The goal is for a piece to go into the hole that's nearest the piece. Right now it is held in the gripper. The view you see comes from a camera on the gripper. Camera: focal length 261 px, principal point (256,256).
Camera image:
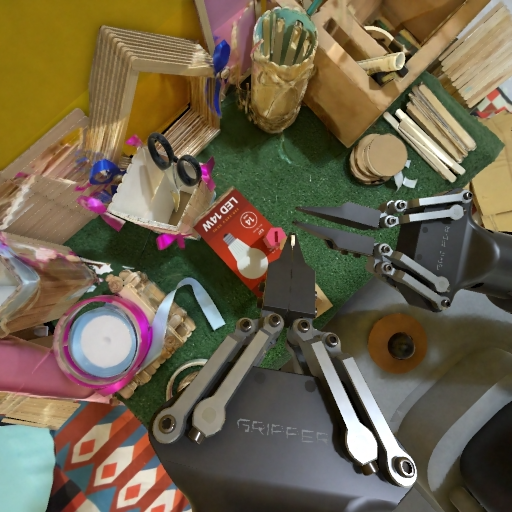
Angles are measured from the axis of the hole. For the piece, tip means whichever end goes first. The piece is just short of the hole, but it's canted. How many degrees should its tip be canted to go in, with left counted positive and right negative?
+5°

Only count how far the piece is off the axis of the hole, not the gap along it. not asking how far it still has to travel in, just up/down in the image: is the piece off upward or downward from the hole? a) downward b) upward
a

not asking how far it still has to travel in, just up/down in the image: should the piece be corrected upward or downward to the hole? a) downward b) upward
b

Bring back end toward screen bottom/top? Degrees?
Toward screen top, 3°

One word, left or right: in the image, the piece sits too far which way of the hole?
right

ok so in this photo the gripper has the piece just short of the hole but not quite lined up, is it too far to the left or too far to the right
too far to the right

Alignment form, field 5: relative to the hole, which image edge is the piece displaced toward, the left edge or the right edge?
Right edge
